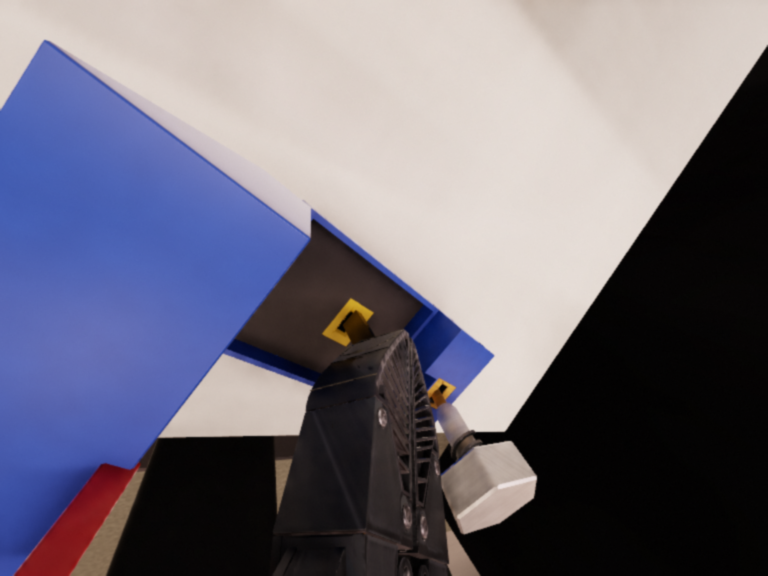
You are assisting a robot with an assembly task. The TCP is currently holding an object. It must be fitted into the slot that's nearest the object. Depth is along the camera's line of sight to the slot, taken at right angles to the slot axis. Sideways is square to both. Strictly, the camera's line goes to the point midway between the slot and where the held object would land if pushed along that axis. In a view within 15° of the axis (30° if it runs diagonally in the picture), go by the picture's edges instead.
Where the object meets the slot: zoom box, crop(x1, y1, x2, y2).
crop(300, 260, 400, 360)
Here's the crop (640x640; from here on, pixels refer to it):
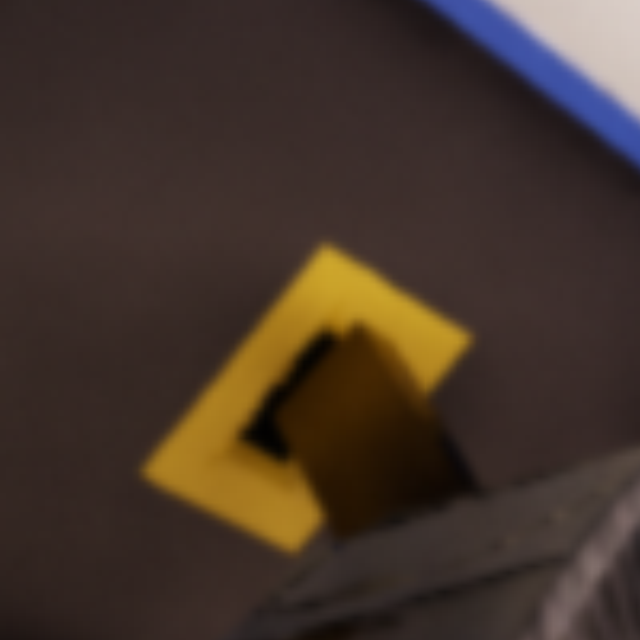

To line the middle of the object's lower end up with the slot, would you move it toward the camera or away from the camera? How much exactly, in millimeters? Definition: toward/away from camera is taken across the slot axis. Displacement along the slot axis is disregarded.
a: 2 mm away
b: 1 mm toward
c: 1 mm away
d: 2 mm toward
a

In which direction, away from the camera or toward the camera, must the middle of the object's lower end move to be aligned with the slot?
away

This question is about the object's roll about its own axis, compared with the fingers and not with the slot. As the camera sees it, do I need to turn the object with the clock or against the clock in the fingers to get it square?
with

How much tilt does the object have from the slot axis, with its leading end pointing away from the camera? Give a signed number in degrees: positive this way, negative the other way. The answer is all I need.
-1

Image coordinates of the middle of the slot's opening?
(310, 405)

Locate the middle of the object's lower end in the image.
(333, 378)

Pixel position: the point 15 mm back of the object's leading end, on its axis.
(385, 473)

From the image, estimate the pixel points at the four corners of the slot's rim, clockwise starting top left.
(329, 322), (394, 362), (291, 486), (224, 450)

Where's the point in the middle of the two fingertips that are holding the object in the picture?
(546, 531)

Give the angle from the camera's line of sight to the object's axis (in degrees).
35 deg

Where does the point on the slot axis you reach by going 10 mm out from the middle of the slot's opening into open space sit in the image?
(341, 467)

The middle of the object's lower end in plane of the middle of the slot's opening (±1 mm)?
yes

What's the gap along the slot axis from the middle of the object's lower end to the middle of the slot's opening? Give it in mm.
1 mm

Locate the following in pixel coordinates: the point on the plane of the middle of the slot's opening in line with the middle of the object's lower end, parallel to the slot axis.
(330, 374)
